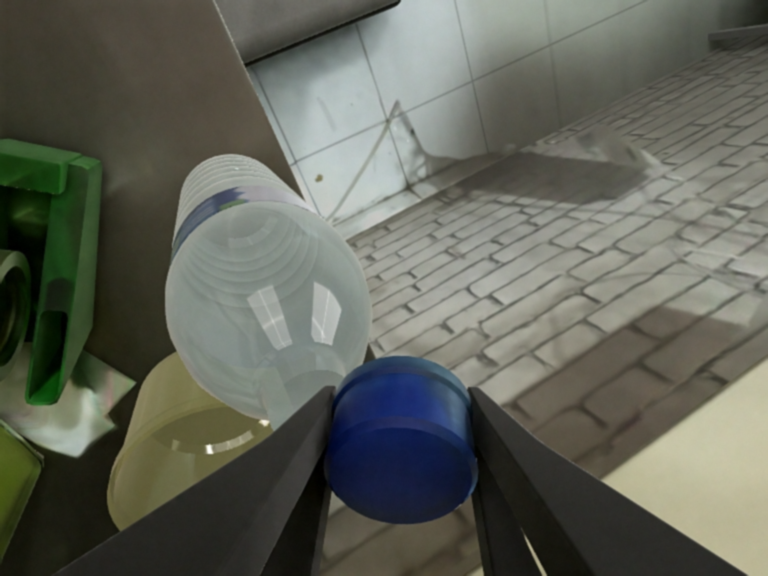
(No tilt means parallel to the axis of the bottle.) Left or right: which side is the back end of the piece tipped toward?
Left
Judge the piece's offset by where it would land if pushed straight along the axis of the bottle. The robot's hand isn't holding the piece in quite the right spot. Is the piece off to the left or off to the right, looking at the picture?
It's off to the right.
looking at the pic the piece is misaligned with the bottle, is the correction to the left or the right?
to the left
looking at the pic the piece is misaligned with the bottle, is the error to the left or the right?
to the right
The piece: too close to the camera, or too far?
Too close
